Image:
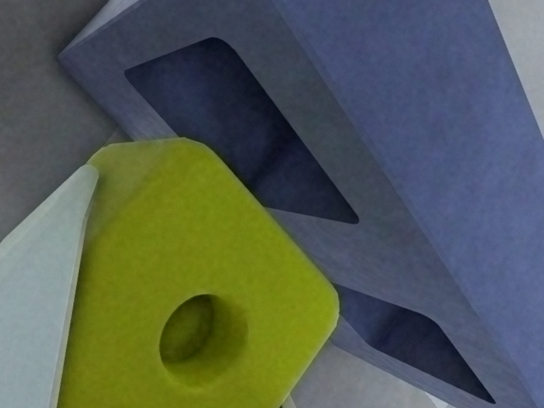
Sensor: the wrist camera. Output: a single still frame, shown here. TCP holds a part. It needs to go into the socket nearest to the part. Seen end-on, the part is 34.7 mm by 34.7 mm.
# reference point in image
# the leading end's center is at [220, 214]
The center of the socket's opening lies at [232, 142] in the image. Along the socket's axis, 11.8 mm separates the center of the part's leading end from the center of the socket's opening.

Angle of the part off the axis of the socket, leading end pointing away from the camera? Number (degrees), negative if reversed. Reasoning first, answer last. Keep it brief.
If it were straight, the part would be seen about 76° from end-on
It's seen about 75° from end-on
Its rear end leans 76 - 75 = 1° toward the camera, so its leading end points away from the camera
Answer: 1

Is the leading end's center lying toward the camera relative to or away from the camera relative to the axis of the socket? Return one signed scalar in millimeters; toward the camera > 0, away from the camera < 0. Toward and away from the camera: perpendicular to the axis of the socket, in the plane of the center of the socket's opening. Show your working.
Leading end at [220, 214], socket at [232, 142]
Gap along the axis ≈ 11.8 mm
Pushed straight in, it lands at [265, 157]
Its miss has a component of 10.0 px toward the camera
Scale that way ≈ 2.39 px/mm
Offset = 10.0 / 2.39 = 4.2 mm
Answer: 4.2

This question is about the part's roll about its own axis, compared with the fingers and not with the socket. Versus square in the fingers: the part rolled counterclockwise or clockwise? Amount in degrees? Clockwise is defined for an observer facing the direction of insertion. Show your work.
Across its leading end, its midline runs from [143, 134] to [282, 278]
Square in the fingers, that would run from [143, 134] to [282, 278]
So it's rolled about 0°
Answer: 0°

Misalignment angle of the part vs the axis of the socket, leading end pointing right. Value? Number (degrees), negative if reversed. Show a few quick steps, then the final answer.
Leading end at [220, 214]
30 mm back along its center line: [94, 372]
If it were straight, that would be at [94, 372]
The difference has a component of 0.3 px right
At about 6.94 px/mm, that's 0.3 / 6.94 = 0.0 mm
Its rear end leans asin(0.0 / 30) = 0° that way
Answer: 0

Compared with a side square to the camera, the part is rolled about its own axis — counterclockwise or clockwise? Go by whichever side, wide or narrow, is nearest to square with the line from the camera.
clockwise

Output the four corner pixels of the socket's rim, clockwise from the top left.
[119, 71], [222, 32], [365, 226], [237, 201]

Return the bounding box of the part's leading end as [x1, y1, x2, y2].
[106, 126, 357, 304]

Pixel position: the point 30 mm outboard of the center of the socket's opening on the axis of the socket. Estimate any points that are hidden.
[116, 284]
